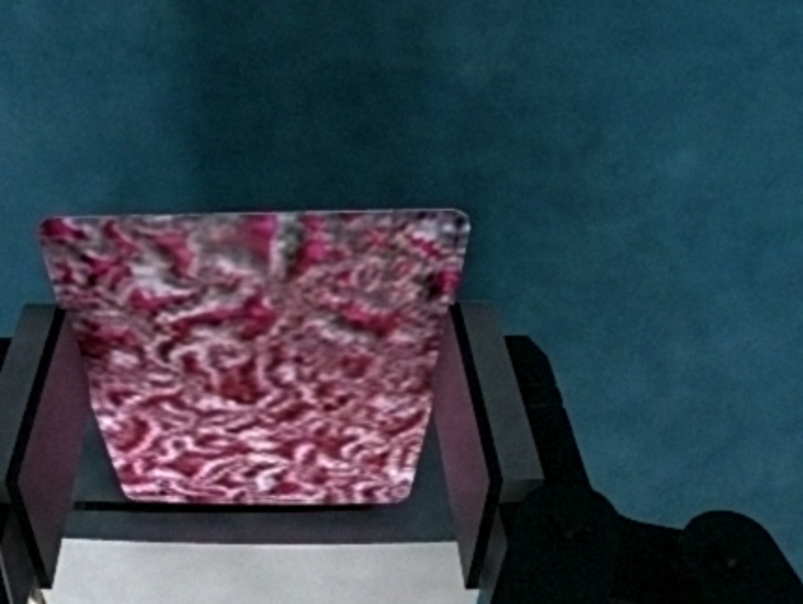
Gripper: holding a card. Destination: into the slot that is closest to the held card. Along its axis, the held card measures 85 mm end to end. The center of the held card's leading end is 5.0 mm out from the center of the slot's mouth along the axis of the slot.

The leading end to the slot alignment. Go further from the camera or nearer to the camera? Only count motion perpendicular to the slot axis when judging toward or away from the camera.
Further
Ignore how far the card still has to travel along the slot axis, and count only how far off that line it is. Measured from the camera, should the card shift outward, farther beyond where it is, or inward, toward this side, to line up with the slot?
Outward
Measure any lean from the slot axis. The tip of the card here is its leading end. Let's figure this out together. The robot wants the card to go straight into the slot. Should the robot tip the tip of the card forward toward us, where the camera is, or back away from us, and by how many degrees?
Forward toward us, 15 degrees.
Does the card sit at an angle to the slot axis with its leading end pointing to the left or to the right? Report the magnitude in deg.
1 deg right
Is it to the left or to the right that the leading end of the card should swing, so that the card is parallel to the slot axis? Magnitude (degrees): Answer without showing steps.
1 deg left
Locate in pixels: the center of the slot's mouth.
(221, 509)
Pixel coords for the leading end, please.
(266, 503)
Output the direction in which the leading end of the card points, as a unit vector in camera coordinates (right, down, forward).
[0.00, 0.66, 0.75]
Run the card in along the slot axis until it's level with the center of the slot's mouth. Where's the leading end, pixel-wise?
(267, 518)
